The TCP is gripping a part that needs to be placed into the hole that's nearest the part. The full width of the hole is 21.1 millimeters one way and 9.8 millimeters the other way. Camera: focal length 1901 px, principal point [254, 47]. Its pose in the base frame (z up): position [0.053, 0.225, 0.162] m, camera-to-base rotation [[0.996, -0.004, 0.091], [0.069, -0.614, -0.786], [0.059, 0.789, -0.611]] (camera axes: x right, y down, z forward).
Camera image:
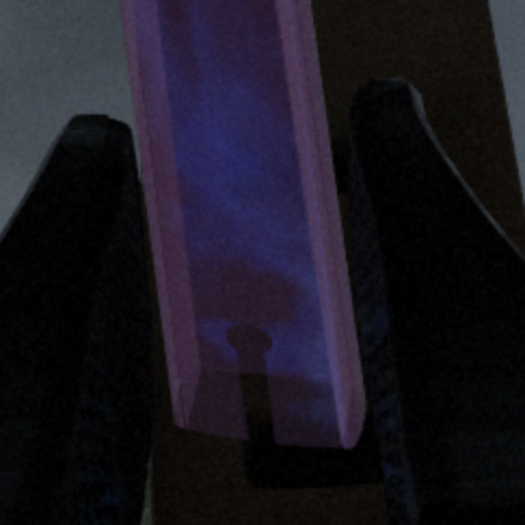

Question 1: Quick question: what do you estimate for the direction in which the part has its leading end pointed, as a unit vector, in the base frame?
[0.14, -0.98, 0.11]
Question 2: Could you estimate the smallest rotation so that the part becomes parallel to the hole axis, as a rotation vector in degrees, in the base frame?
[6, 1, 0]
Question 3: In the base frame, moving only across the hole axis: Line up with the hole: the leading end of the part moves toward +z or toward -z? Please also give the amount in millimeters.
2.8 mm +z
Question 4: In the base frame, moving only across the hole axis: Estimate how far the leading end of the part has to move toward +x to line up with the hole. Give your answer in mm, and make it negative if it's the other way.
+7.3
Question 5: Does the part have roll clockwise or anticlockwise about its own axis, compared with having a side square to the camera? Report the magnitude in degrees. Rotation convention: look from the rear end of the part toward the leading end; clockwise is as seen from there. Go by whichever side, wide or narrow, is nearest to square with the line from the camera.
17° clockwise
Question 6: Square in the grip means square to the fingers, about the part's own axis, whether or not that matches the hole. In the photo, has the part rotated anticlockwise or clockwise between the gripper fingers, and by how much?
It has rotated 13° clockwise between the fingers.
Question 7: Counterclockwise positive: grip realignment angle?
+13°
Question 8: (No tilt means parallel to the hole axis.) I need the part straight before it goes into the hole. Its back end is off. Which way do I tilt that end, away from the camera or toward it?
Toward the camera.
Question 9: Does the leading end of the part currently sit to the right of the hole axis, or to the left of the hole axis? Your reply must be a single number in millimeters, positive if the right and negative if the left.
-7.3
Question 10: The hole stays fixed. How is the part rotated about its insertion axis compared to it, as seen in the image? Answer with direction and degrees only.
clockwise 14 degrees
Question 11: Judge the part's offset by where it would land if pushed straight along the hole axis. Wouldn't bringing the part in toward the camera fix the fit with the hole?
Yes
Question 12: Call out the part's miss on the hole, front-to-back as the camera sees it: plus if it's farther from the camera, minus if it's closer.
+3.1 mm
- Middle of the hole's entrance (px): [347, 439]
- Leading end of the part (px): [269, 408]
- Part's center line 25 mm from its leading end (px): [249, 255]
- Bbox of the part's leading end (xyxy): [174, 370, 365, 448]
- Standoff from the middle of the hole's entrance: 2.5 mm
